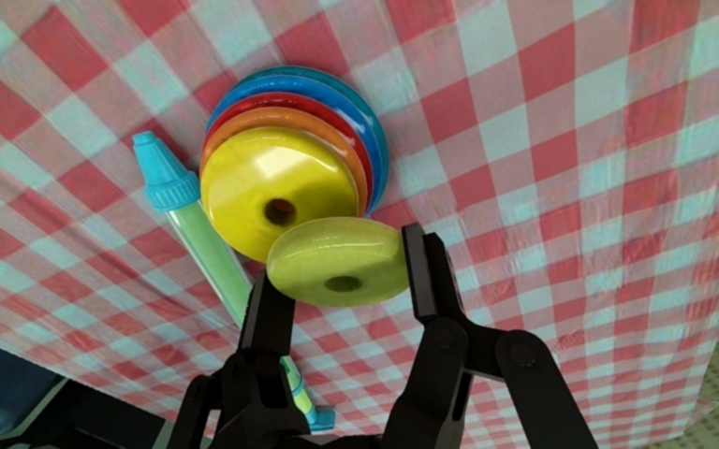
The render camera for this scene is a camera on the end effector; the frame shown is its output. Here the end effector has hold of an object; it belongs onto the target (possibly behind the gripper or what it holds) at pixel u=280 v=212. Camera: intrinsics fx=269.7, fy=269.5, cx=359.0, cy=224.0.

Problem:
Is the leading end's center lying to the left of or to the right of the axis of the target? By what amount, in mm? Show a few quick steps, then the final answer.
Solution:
Leading end at (343, 256), target at (280, 212)
Gap along the axis ≈ 14.8 mm
Pushed straight on, it lands at (344, 237)
Its miss has a component of 68.3 px to the right
Scale that way ≈ 2.02 px/mm
Offset = 68.3 / 2.02 = 33.8 mm
Answer: Right, 33.8 mm
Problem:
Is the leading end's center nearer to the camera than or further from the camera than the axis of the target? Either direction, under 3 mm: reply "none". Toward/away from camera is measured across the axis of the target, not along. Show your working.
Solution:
Leading end at (343, 256), target at (280, 212)
Gap along the axis ≈ 14.8 mm
Pushed straight on, it lands at (344, 237)
Its miss has a component of 10.8 px further from the camera
Scale that way ≈ 1.64 px/mm
Offset = 10.8 / 1.64 = 6.6 mm
Answer: Further
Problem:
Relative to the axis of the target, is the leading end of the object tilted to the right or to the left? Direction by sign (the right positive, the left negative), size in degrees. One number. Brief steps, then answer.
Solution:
Leading end at (343, 256)
10 mm back along its center line: (343, 275)
If it were straight, that would be at (342, 270)
The difference has a component of 2.3 px to the right
At about 2.22 px/mm, that's 2.3 / 2.22 = 1.0 mm
Its tail end leans asin(1.0 / 10) = 6° that way, so its leading end points to the left
Answer: -6
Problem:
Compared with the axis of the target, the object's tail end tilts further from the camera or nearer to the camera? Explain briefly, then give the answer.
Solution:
If it were straight, the object would be seen about 40° from end-on
It's seen about 60° from end-on
Its tail end leans 60 - 40 = 20° further from the camera, so its leading end points nearer to the camera
Answer: Further
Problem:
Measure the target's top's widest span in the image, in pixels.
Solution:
156 px
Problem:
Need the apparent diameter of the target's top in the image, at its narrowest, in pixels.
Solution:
125 px
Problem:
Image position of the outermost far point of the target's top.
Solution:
(272, 266)
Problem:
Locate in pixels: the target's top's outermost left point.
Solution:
(200, 195)
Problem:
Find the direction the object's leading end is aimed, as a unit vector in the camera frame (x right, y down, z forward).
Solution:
[-0.03, -0.80, 0.60]
